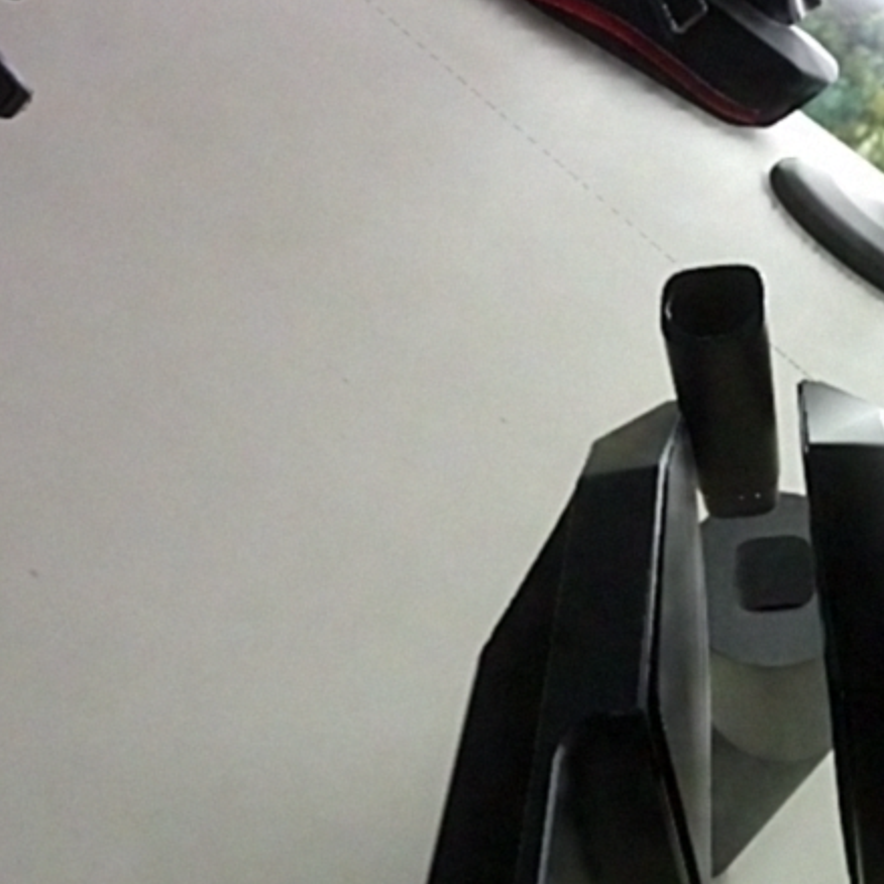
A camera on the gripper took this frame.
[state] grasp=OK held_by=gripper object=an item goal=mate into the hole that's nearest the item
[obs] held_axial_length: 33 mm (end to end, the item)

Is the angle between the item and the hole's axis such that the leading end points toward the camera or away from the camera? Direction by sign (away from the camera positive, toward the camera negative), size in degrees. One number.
+1.0

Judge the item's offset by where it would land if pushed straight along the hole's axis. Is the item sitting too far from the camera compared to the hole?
Yes
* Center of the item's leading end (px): (741, 486)
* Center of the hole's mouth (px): (773, 572)
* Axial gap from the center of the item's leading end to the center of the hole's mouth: 17.2 mm
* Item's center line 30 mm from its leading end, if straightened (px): (719, 319)
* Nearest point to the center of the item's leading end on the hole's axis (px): (766, 502)
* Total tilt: 1.2°
